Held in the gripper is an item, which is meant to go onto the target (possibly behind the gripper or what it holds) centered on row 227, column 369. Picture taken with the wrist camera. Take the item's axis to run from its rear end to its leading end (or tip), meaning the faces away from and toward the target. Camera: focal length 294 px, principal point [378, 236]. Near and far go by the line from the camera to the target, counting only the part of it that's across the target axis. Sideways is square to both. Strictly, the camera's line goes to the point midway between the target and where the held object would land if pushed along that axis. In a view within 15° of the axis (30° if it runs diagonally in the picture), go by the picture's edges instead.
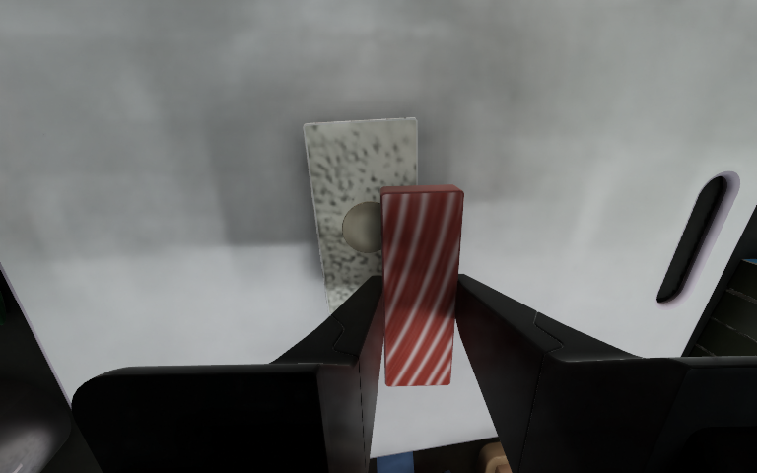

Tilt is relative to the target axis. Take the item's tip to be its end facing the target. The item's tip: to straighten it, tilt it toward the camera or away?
Toward, by 5°.
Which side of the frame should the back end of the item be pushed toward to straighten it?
Right
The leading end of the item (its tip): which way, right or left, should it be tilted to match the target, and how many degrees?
Left, 8°
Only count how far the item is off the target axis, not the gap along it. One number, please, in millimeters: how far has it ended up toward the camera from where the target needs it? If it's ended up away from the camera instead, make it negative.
-27.0 mm
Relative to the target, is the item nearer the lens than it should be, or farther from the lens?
Farther
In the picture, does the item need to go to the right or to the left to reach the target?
It needs to go to the left.
